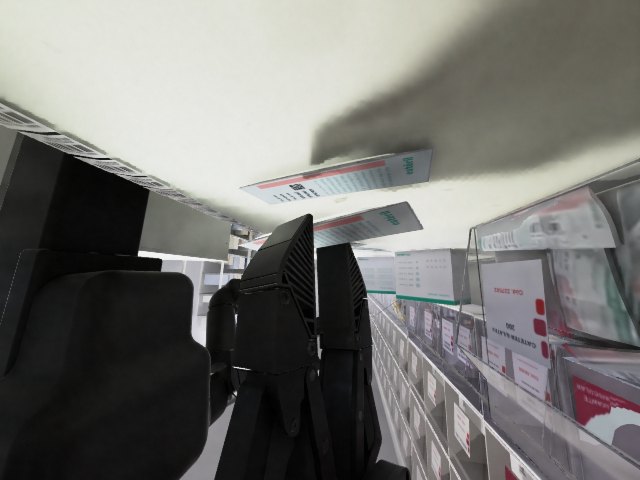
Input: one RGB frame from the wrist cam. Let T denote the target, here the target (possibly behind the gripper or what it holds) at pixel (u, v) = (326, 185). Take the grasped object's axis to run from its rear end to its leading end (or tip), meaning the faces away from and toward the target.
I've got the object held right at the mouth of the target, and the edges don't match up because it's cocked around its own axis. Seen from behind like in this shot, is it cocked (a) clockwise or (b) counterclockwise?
b
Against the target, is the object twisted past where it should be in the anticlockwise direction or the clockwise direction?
anticlockwise
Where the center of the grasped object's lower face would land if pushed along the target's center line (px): [317, 188]
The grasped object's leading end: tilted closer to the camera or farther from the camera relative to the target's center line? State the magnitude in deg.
Farther, 9.0 degrees
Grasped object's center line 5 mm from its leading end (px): [315, 234]
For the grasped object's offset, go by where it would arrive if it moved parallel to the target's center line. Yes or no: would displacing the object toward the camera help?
Yes
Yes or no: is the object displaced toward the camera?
No
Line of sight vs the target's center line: 64.8 degrees
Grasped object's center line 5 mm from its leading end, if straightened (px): [316, 234]
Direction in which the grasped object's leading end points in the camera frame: [0.03, -0.95, 0.32]
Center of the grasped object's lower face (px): [316, 227]
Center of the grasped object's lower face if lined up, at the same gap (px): [325, 226]
